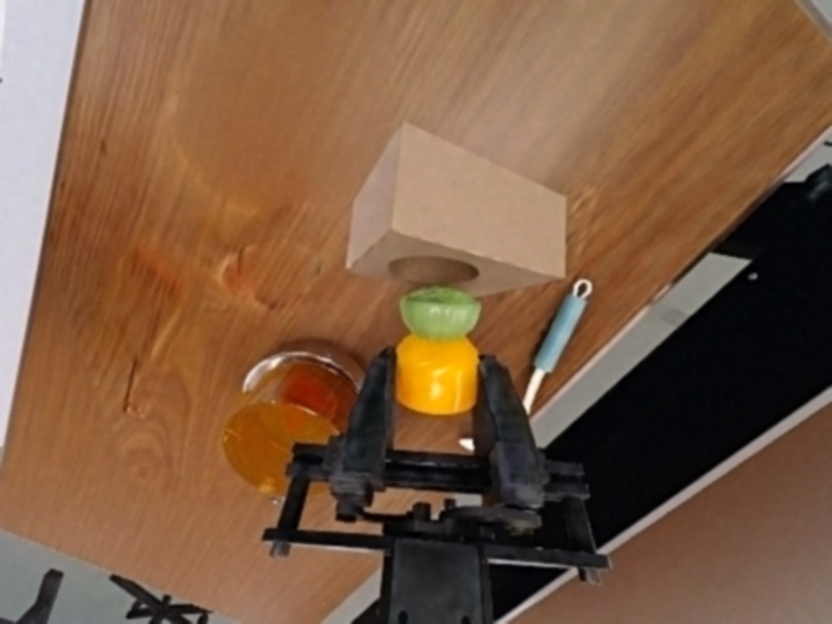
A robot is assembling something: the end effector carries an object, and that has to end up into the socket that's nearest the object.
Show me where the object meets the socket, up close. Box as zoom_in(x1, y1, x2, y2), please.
zoom_in(330, 230, 550, 450)
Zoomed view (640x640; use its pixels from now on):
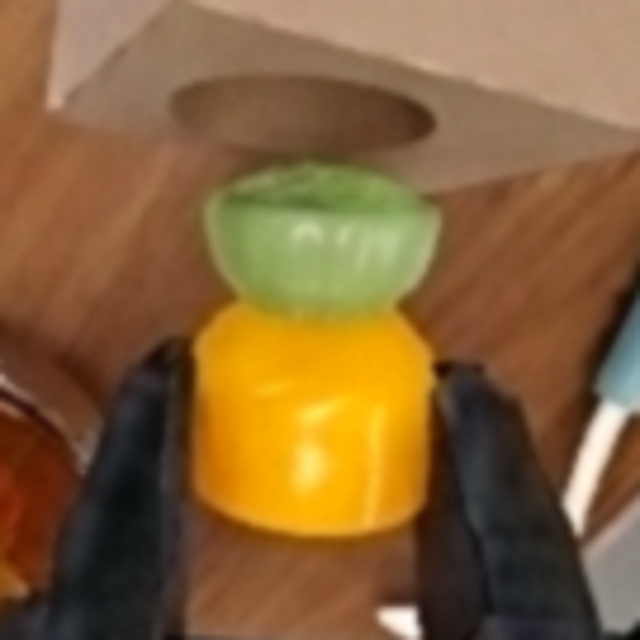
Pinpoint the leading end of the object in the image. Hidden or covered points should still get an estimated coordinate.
(329, 164)
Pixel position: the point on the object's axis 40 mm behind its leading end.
(307, 430)
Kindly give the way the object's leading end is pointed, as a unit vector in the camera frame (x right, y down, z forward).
[0.07, -0.98, -0.20]
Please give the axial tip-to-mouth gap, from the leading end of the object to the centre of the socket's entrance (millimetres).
6.2 mm
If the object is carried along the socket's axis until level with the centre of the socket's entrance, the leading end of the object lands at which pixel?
(332, 121)
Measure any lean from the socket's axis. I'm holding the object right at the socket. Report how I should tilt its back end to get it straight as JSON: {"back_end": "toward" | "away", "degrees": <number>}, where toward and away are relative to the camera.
{"back_end": "toward", "degrees": 20}
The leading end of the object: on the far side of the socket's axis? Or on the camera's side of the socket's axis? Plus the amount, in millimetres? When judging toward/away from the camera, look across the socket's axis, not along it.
Unclear from this view: probably between 3.0 mm to the camera's side and 7.0 mm to the far side. A closer look or another angle would help.
